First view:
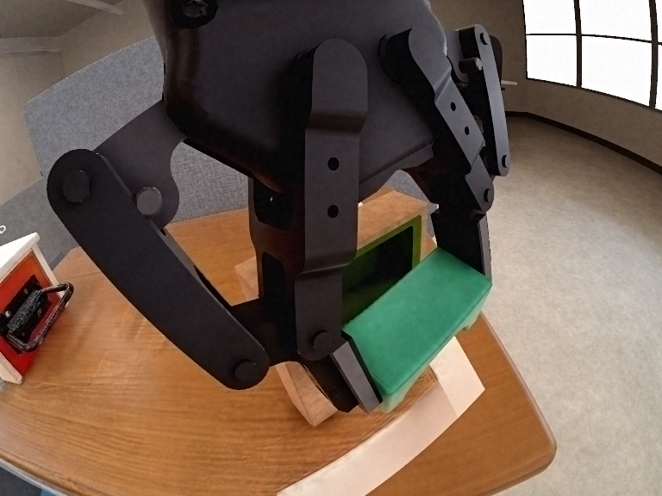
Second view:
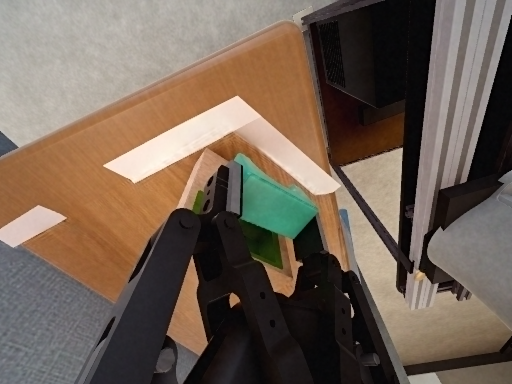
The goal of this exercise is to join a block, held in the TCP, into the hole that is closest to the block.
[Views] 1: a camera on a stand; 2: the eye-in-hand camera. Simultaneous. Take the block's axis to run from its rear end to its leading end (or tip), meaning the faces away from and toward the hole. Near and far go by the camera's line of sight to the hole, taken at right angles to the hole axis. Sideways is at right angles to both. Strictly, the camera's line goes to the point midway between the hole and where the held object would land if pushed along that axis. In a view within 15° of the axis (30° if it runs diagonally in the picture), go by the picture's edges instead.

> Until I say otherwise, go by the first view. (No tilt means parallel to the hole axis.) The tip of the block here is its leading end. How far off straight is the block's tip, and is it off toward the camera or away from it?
9°, toward the camera
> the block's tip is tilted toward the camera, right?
yes
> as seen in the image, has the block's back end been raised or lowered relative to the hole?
it's been lowered.
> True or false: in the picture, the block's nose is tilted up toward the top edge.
True
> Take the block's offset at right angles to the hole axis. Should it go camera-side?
Yes.
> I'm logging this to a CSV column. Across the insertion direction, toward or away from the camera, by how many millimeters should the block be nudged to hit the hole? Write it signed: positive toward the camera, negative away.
2
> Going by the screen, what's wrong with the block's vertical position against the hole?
It's low
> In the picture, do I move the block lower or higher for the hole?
Move it higher in the picture.
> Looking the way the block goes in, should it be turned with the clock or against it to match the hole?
With it
